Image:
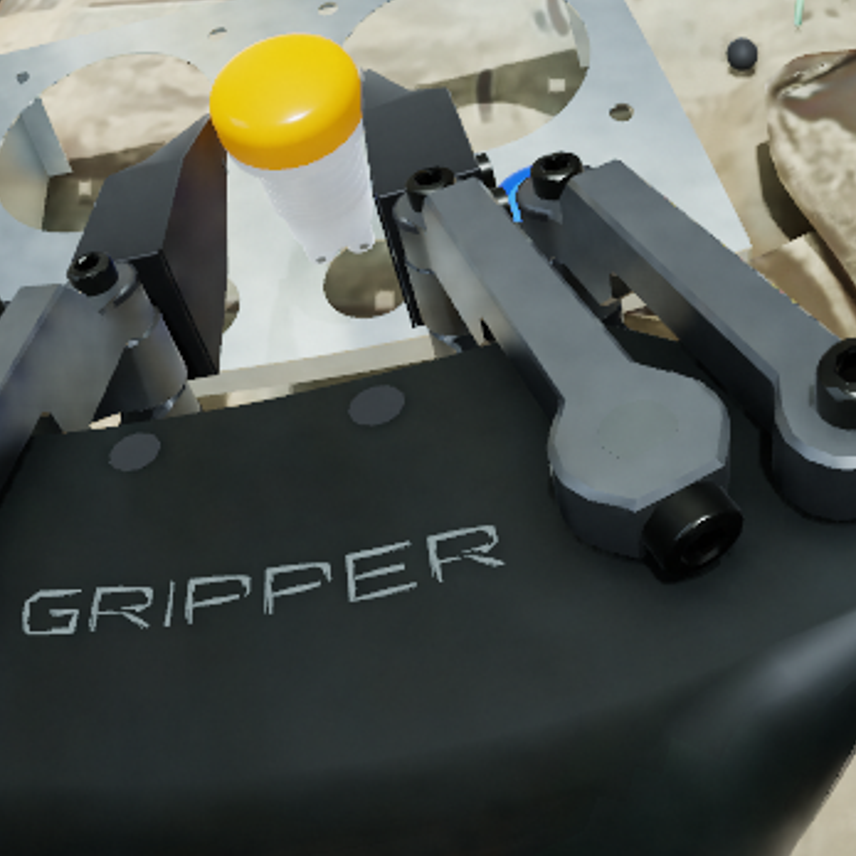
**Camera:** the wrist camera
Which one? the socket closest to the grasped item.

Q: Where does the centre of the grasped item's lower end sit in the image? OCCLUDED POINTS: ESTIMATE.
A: [339, 240]

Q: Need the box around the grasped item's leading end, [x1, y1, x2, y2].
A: [303, 210, 377, 270]

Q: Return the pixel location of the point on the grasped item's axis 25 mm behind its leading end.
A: [311, 166]

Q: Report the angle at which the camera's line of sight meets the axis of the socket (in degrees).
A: 35

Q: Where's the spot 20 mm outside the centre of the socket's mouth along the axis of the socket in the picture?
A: [349, 225]

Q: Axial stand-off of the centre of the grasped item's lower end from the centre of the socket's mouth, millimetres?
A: 14 mm

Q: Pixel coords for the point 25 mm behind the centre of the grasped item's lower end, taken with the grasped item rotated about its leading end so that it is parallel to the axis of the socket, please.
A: [309, 165]

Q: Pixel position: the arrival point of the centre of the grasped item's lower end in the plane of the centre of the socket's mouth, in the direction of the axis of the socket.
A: [353, 274]

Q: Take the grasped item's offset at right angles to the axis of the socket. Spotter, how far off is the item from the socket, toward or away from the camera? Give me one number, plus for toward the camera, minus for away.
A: -2 mm

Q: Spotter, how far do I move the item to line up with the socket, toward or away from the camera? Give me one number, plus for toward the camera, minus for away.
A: +2 mm

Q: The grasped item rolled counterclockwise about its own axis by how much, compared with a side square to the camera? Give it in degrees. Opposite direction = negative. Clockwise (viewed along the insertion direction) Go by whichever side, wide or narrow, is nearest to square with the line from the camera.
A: -4

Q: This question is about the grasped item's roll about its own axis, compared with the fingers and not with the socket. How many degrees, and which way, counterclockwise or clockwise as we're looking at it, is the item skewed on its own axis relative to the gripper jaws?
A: 4 degrees counterclockwise

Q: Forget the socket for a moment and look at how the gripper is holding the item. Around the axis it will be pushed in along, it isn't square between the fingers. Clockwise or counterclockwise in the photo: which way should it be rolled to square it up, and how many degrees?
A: clockwise, 4 degrees
